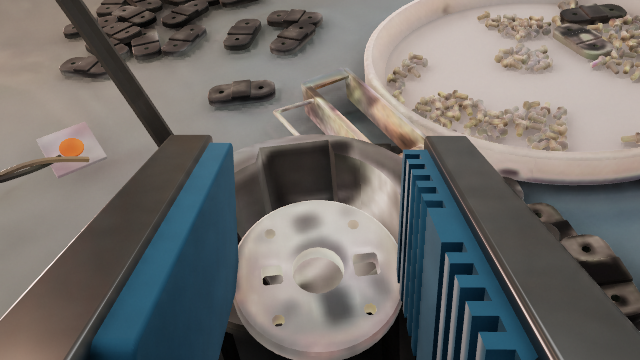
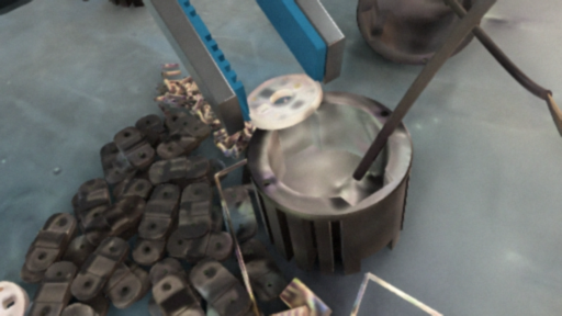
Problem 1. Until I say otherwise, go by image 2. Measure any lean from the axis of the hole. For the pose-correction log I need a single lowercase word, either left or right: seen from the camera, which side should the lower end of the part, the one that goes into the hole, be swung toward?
left
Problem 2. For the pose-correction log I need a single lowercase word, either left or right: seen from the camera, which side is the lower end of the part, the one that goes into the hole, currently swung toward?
right
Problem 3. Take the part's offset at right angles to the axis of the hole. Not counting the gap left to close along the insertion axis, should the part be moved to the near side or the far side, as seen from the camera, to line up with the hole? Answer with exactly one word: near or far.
near
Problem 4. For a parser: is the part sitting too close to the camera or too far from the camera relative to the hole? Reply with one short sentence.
It is too far from the camera.
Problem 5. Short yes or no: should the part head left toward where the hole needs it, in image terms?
No
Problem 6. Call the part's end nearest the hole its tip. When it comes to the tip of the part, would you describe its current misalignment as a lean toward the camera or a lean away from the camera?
Toward
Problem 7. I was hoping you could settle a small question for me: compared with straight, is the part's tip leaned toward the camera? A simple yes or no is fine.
Yes
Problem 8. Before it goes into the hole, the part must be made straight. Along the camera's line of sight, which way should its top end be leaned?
Toward the camera
